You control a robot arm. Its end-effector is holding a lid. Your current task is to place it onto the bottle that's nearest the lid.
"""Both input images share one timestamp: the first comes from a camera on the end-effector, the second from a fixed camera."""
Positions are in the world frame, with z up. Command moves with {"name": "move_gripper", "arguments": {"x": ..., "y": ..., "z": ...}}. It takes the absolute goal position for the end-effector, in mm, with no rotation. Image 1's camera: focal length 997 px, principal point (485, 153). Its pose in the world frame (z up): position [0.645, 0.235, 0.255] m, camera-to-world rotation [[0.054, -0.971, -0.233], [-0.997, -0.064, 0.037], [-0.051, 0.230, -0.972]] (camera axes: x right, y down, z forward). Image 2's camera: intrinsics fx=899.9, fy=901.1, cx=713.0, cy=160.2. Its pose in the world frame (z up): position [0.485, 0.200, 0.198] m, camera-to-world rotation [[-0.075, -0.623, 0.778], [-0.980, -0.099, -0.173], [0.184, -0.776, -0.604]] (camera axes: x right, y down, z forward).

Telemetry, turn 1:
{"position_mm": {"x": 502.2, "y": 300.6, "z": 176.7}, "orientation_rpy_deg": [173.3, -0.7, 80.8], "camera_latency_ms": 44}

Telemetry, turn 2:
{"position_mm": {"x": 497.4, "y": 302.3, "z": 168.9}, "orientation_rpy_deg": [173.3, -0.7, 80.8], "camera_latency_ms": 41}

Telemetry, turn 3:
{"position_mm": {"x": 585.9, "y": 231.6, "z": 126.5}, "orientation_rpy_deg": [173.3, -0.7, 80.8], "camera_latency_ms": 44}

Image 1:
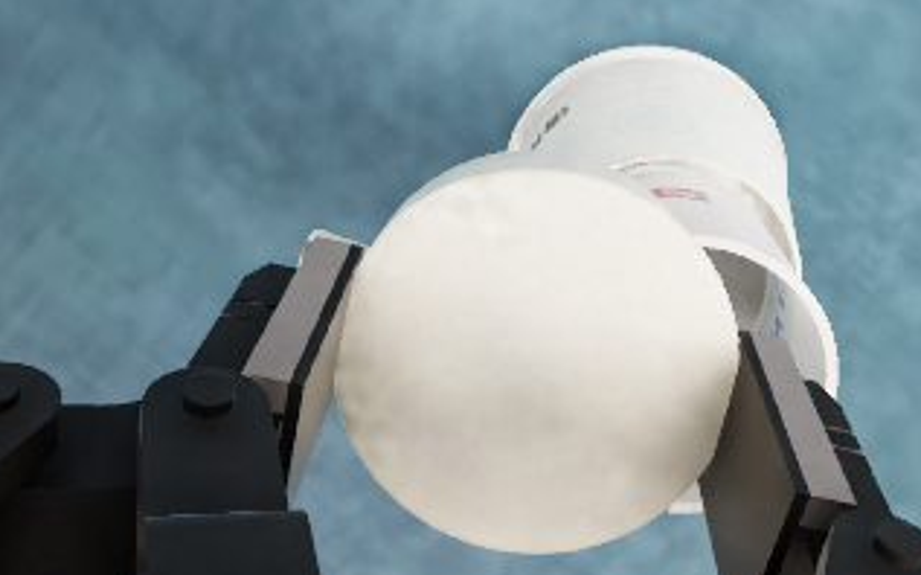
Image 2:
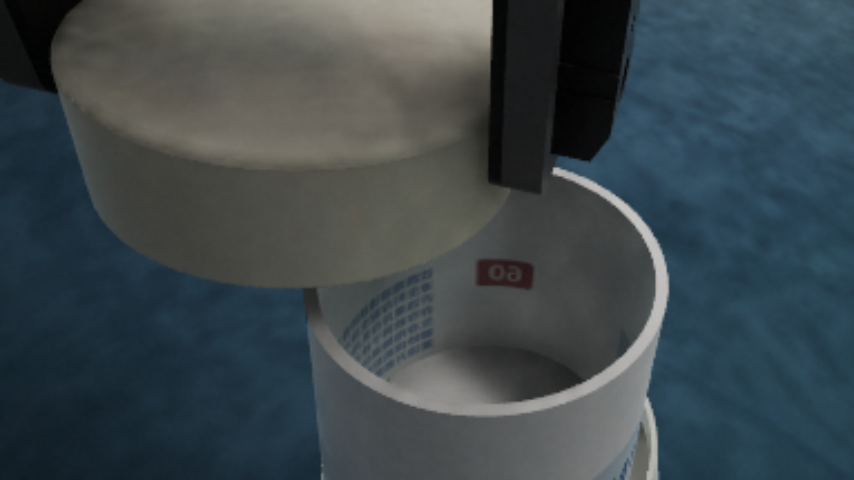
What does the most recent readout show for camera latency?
44 ms

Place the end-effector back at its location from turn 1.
{"name": "move_gripper", "arguments": {"x": 502.2, "y": 300.6, "z": 176.7}}

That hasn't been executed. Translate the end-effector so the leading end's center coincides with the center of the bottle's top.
{"name": "move_gripper", "arguments": {"x": 574.6, "y": 206.4, "z": 118.7}}

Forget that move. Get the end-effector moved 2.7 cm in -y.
{"name": "move_gripper", "arguments": {"x": 585.9, "y": 204.6, "z": 126.5}}
